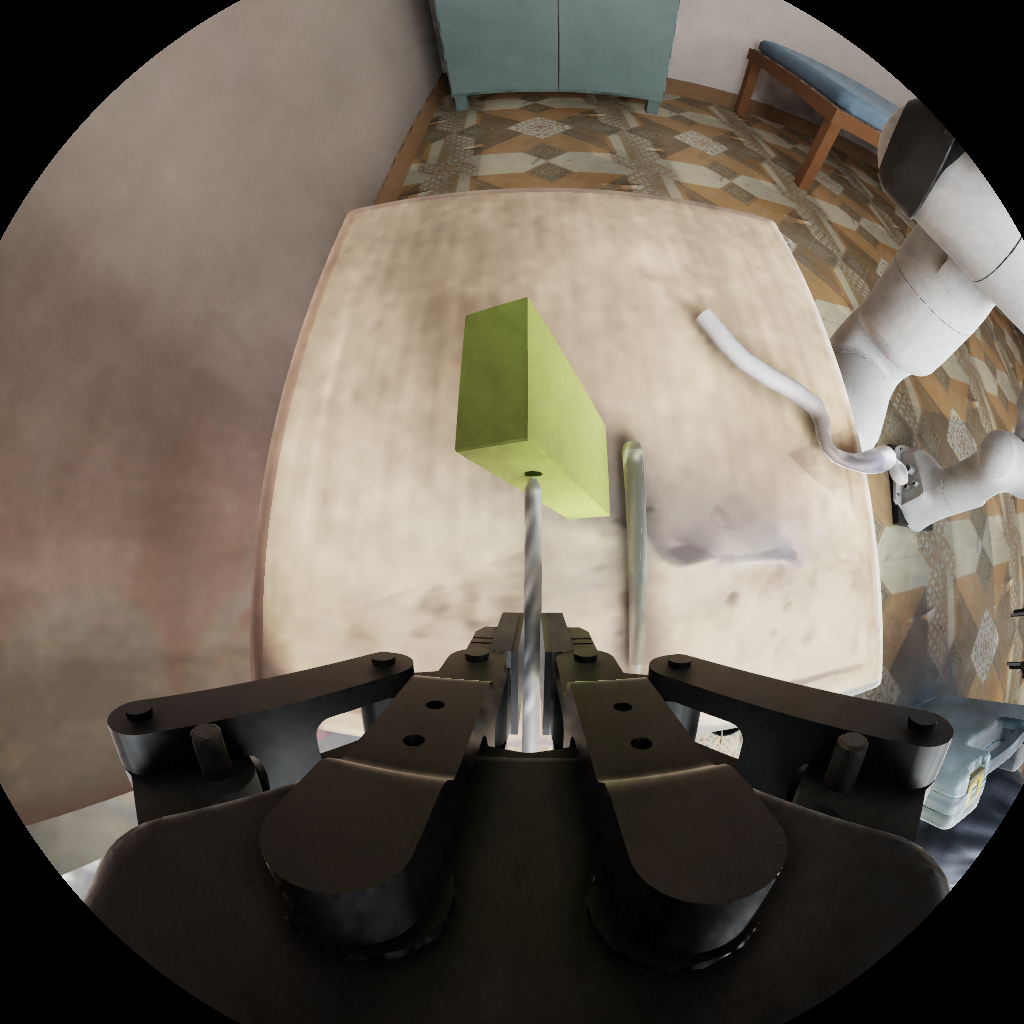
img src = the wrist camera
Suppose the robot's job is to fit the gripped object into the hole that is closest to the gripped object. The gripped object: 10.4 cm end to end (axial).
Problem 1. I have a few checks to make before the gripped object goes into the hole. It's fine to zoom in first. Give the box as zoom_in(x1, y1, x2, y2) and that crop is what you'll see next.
zoom_in(470, 430, 600, 560)
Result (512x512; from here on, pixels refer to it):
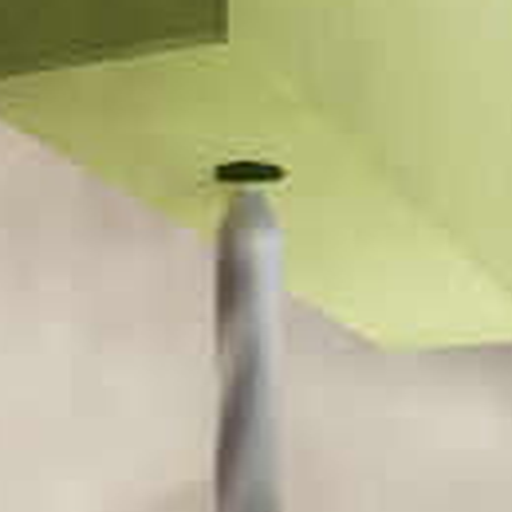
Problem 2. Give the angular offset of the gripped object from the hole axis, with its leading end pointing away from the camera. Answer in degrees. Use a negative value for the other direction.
-13
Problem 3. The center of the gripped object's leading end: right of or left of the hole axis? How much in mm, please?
Right, 0.1 mm
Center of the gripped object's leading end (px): (248, 190)
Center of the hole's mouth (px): (246, 173)
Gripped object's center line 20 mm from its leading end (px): (248, 457)
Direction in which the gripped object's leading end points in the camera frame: [0.00, -1.00, -0.02]
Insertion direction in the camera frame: [0.02, -0.98, 0.21]
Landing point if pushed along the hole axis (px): (248, 174)
